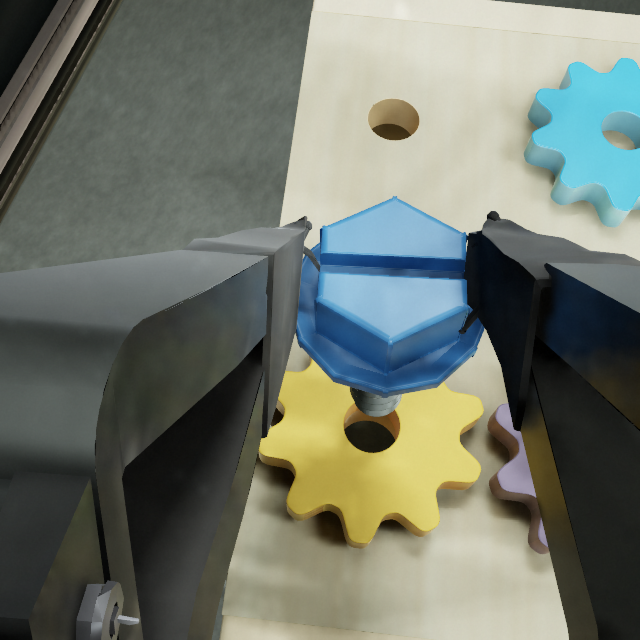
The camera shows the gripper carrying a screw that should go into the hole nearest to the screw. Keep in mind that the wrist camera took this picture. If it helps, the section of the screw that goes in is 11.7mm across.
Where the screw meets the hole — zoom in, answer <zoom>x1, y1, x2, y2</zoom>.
<zoom>200, 280, 420, 500</zoom>
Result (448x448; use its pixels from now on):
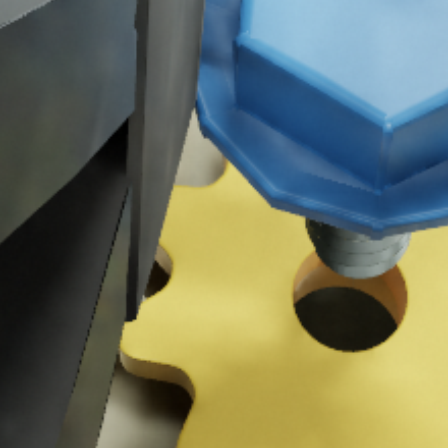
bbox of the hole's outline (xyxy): [292, 239, 407, 351]
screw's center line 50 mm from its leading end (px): (391, 23)
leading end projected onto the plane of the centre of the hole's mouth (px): (351, 266)
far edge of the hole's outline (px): (365, 242)

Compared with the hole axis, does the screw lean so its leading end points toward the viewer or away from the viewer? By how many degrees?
toward, 1°

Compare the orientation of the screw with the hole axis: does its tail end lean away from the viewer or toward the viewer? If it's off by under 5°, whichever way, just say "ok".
ok
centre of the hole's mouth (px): (349, 294)

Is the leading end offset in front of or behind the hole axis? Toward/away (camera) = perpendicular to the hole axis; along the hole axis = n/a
behind

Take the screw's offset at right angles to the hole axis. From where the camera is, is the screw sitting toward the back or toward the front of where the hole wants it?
back
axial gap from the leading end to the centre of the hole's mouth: 11.9 mm
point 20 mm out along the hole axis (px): (366, 241)

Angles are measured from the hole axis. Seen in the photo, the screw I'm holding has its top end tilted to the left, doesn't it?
Yes

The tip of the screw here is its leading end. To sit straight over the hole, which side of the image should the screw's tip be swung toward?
Left
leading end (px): (360, 234)
